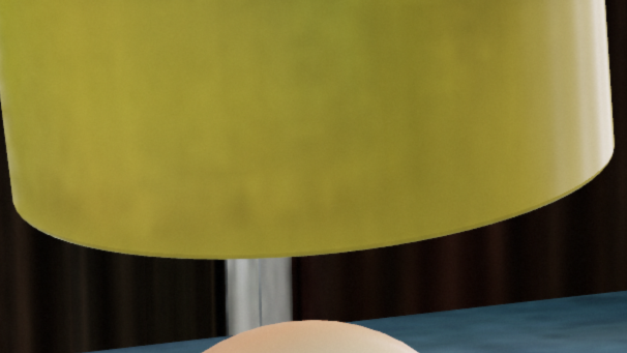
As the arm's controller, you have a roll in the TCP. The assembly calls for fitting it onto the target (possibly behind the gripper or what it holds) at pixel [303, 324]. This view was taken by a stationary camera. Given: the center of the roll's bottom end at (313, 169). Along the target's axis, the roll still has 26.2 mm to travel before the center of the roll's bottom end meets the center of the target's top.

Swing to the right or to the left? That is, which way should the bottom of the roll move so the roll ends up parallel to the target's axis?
left
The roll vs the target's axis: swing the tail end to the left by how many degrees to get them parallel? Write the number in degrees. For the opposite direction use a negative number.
-3
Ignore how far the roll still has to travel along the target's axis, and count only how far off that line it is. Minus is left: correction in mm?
-2.5 mm
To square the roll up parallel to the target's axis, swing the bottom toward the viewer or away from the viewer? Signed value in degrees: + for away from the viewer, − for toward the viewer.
-11
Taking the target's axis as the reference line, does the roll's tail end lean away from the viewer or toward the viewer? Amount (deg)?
toward, 11°
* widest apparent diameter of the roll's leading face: 601 px
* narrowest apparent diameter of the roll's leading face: 160 px
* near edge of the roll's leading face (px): (320, 256)
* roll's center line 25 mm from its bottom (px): (299, 25)
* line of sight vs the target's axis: 83°
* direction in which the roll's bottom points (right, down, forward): [0.09, 0.95, 0.30]
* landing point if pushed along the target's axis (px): (318, 322)
